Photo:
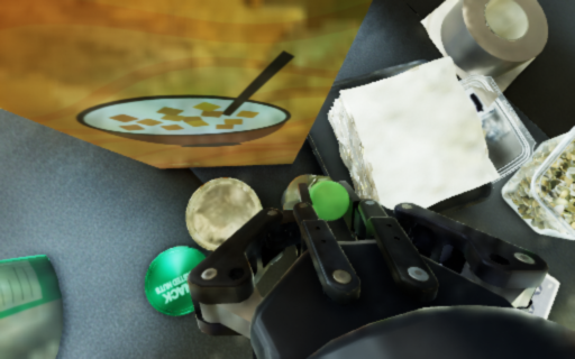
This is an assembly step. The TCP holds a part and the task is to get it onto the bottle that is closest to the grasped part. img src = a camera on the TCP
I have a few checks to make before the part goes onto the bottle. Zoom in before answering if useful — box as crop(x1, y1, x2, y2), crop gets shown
crop(260, 110, 380, 230)
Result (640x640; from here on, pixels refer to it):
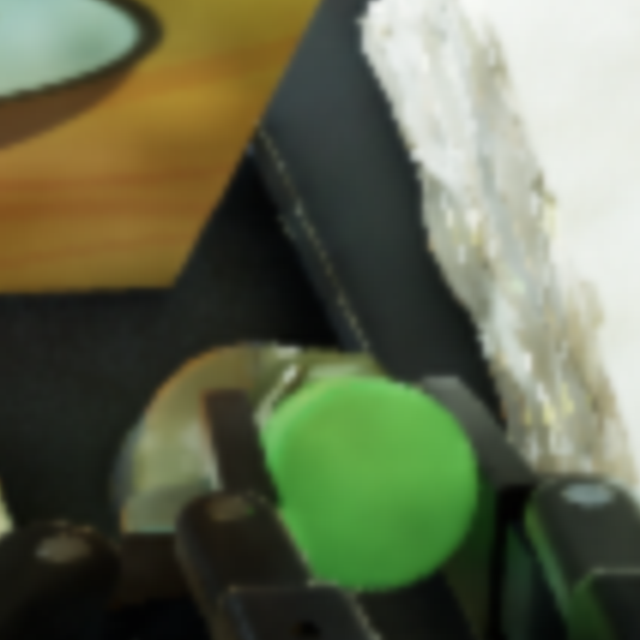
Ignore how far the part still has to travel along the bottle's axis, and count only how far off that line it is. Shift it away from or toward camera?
Away
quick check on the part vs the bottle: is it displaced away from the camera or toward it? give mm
toward the camera, 2.6 mm
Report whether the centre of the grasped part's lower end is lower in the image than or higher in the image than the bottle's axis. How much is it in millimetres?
lower, 6.2 mm
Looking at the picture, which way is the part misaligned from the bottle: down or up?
Down
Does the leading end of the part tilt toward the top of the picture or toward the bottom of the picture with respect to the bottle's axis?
up
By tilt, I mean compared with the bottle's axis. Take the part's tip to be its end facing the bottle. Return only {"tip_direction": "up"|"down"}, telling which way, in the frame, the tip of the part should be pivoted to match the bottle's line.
{"tip_direction": "down"}
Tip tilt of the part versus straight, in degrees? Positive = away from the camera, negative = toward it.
+7°
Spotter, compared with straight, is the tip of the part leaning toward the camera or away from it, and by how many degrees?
Away from the camera, 7°
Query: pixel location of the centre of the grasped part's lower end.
[349, 471]
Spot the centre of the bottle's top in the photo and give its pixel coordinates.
[344, 425]
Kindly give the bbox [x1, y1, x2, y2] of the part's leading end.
[253, 376, 445, 566]
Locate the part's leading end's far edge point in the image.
[441, 441]
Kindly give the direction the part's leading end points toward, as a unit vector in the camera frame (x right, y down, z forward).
[-0.02, -0.04, 1.00]
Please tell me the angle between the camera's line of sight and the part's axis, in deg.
13°
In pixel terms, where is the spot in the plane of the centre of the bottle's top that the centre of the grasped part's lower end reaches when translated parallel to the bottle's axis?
[343, 473]
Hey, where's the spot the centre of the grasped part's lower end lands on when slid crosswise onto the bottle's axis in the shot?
[351, 422]
